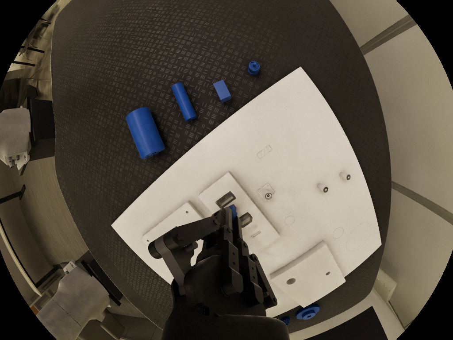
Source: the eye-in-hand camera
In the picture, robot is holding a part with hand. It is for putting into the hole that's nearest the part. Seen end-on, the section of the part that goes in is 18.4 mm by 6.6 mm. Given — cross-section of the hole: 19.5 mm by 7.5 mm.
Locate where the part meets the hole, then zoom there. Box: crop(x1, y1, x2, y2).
crop(170, 160, 270, 260)
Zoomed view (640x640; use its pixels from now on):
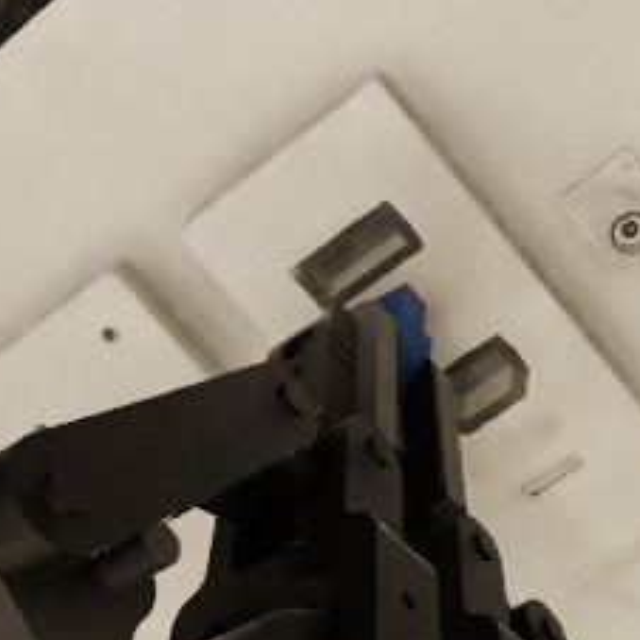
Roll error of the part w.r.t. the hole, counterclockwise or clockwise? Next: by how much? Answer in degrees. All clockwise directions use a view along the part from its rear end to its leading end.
clockwise, 1 deg
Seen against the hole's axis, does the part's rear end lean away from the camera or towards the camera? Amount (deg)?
away, 17 deg
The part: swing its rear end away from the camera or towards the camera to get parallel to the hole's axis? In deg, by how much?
towards, 17 deg
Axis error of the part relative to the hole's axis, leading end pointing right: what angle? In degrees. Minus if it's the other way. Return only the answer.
4
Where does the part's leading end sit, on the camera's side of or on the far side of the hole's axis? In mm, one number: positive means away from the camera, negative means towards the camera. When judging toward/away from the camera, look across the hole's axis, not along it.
9
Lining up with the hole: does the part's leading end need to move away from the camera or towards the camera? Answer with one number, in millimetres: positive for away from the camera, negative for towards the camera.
-9
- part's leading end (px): (378, 313)
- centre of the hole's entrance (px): (356, 258)
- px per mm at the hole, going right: 5.2
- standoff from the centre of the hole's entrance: 4 mm
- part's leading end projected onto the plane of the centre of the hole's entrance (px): (379, 304)
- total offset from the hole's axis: 11 mm
